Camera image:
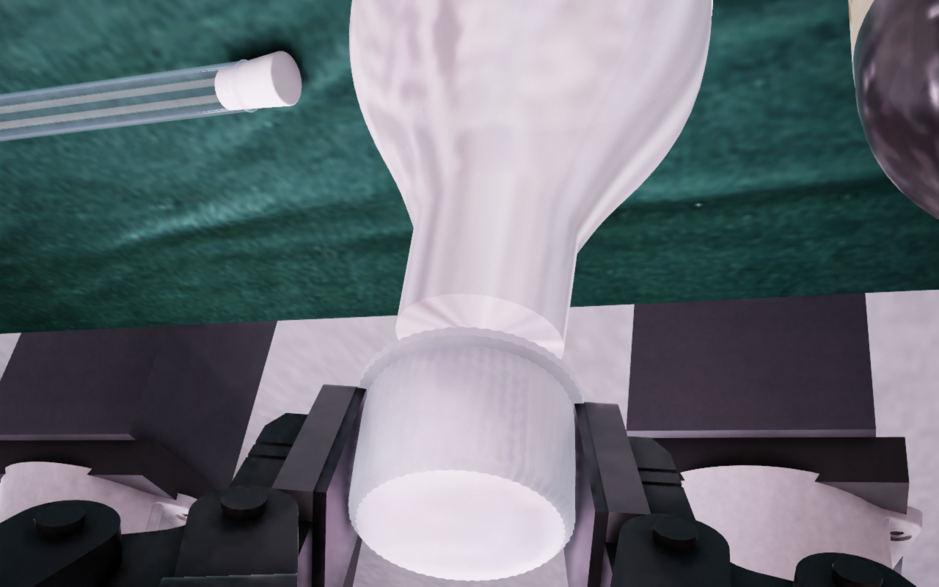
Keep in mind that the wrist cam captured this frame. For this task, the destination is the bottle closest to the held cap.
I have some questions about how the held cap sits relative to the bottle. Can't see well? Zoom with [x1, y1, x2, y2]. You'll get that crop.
[270, 127, 730, 587]
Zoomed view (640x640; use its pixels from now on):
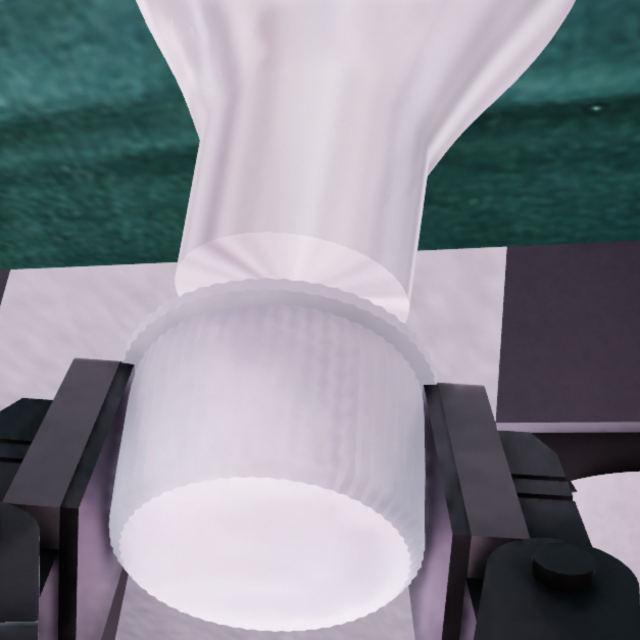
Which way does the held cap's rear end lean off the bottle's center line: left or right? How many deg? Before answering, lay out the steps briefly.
Leading end at (278,383)
20 mm back along its center line: (265,542)
If it were straight, that would be at (251,557)
The difference has a component of 11.7 px right
At about 9.88 px/mm, that's 11.7 / 9.88 = 1.2 mm
Its rear end leans asin(1.2 / 20) = 3° that way, so its leading end points left
So: right, 3 degrees
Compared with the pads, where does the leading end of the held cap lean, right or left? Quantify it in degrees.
0 degrees
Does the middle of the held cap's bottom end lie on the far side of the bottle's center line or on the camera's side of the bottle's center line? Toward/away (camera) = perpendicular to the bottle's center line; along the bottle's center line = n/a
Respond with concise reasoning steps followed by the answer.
Leading end at (278,383), bottle at (291,299)
Gap along the axis ≈ 8.0 mm
Pushed straight on, it lands at (288,319)
Its miss has a component of 20.2 px away from the camera
Scale that way ≈ 4.36 px/mm
Offset = 20.2 / 4.36 = 4.6 mm
So: far side
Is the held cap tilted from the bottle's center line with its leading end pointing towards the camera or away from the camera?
away
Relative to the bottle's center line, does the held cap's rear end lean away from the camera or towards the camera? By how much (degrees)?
towards, 12 degrees
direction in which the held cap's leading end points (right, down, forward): [0.07, -0.72, 0.69]
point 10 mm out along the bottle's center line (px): (278,380)
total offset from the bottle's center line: 4.6 mm
